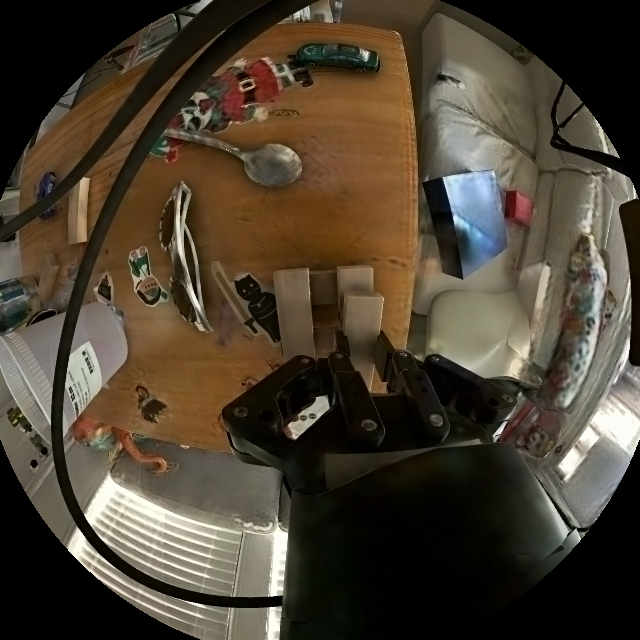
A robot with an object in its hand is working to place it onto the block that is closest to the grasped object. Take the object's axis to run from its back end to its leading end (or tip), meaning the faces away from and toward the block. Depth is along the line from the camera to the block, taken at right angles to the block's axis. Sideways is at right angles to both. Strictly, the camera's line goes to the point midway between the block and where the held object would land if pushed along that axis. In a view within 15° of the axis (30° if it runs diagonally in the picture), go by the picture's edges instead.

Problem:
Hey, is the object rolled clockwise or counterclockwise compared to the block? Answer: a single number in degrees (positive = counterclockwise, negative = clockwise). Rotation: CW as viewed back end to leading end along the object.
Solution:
-5.0
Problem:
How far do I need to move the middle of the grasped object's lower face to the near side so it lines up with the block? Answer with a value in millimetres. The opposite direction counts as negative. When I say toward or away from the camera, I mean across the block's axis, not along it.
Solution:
15
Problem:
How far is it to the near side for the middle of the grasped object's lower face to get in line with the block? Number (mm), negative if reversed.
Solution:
15
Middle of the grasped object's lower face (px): [357, 340]
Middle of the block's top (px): [356, 319]
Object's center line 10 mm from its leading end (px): [359, 346]
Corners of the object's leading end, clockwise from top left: [344, 290], [378, 291], [367, 380], [337, 380]
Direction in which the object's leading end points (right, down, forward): [-0.01, -0.36, 0.93]
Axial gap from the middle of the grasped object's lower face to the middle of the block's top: 3 mm
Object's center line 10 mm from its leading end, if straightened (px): [359, 345]
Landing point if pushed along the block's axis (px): [356, 338]
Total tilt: 1.0°
